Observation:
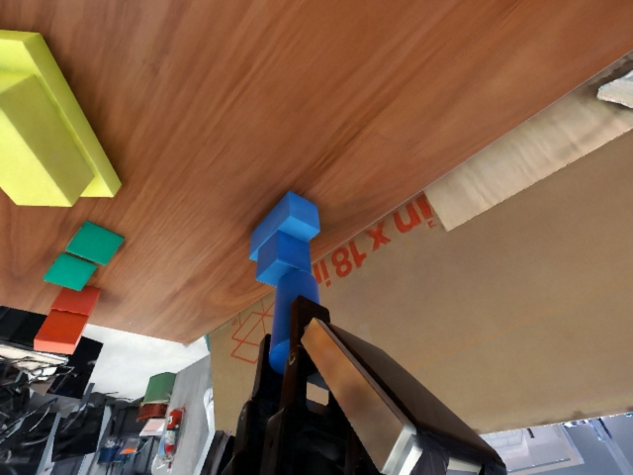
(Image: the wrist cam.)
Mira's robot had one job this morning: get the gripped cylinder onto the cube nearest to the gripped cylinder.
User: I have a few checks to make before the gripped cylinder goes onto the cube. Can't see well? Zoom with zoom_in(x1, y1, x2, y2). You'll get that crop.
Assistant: zoom_in(230, 210, 380, 360)
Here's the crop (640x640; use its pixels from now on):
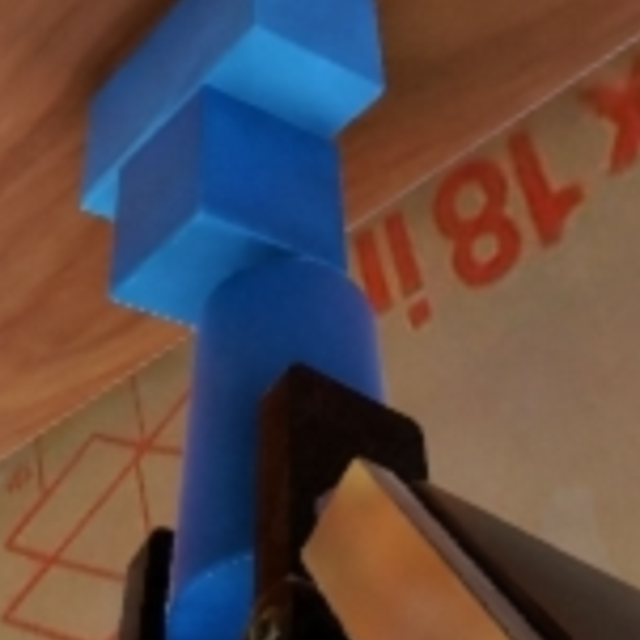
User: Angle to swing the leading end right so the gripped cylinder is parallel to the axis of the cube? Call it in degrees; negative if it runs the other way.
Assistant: -1.6
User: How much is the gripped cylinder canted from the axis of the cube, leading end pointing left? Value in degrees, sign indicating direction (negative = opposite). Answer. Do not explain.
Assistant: -1.6
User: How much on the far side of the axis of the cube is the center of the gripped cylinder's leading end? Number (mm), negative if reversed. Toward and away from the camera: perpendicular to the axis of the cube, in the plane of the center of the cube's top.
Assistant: 1.2
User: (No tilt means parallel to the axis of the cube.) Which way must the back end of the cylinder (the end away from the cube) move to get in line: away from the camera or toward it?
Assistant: Away from the camera
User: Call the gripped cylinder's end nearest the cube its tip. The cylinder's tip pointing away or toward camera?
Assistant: away
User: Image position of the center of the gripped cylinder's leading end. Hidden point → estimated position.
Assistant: (287, 331)
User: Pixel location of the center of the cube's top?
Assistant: (228, 286)
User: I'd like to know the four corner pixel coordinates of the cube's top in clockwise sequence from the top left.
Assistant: (104, 299), (200, 214), (351, 273), (251, 348)
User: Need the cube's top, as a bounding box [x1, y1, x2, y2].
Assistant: [104, 214, 351, 348]
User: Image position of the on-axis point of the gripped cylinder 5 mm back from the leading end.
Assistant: (287, 349)
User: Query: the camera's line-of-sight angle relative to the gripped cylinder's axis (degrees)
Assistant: 36.9
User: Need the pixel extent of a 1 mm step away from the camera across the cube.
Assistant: 3.3
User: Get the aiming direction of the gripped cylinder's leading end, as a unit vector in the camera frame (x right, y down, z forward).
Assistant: [-0.06, -0.45, 0.89]
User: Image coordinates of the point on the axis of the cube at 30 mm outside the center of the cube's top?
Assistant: (227, 452)
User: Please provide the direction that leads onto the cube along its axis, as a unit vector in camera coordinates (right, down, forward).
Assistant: [-0.07, -0.75, 0.66]
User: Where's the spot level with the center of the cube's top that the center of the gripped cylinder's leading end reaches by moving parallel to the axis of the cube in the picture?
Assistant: (285, 289)
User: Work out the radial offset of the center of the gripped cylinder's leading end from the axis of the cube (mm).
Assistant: 9.8
